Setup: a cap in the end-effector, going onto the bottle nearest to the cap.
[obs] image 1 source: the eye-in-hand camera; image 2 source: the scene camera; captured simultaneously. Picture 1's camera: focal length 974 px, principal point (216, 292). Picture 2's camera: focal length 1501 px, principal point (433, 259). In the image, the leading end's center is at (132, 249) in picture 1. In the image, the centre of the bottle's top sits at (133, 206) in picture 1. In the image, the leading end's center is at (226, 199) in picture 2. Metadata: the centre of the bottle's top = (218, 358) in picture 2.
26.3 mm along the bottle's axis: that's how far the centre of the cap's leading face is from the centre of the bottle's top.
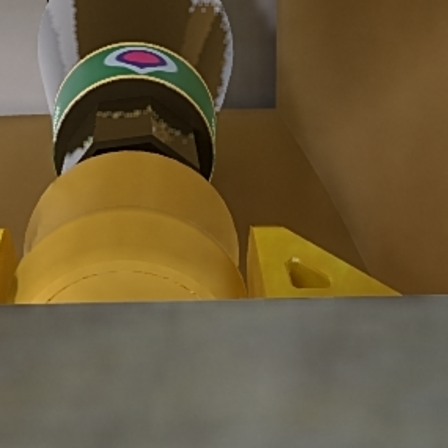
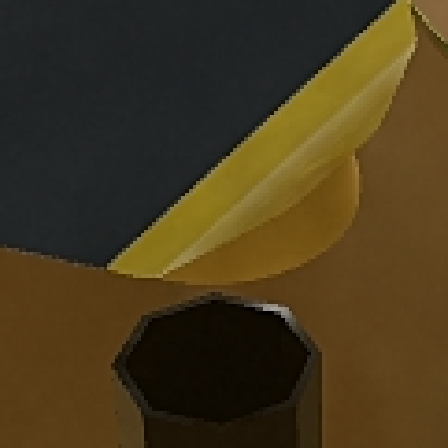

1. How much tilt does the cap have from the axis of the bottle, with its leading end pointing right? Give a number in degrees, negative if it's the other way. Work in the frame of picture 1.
+1

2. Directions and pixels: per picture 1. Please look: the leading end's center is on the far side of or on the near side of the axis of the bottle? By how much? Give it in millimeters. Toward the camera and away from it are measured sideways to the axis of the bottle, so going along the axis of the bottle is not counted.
2 mm to the near side

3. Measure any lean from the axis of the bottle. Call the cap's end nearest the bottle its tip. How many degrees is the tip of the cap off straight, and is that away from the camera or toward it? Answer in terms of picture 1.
3°, toward the camera
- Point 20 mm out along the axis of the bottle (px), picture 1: (132, 246)
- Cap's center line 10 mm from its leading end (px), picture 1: (131, 277)
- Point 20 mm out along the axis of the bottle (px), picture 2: (212, 242)
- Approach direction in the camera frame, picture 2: [-0.05, 0.79, 0.62]
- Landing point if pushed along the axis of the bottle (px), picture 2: (232, 355)
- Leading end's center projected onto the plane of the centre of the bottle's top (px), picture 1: (133, 195)
